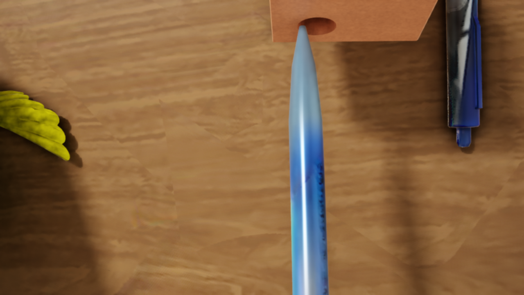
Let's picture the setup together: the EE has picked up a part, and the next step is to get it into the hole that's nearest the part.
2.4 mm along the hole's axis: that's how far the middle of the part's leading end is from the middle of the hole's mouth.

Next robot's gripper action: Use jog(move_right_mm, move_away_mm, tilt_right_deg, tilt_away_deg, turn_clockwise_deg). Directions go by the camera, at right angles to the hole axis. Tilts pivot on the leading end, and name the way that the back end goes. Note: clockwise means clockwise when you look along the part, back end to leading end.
jog(4.4, 5.0, -1, 1, 0)

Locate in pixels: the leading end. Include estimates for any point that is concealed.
(302, 26)

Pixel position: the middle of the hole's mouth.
(316, 26)

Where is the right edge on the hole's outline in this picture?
(336, 26)

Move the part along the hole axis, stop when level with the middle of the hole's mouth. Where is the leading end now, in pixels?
(302, 19)

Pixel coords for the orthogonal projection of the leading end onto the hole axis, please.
(316, 33)

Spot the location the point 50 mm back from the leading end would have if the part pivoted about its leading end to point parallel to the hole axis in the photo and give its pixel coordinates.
(303, 190)
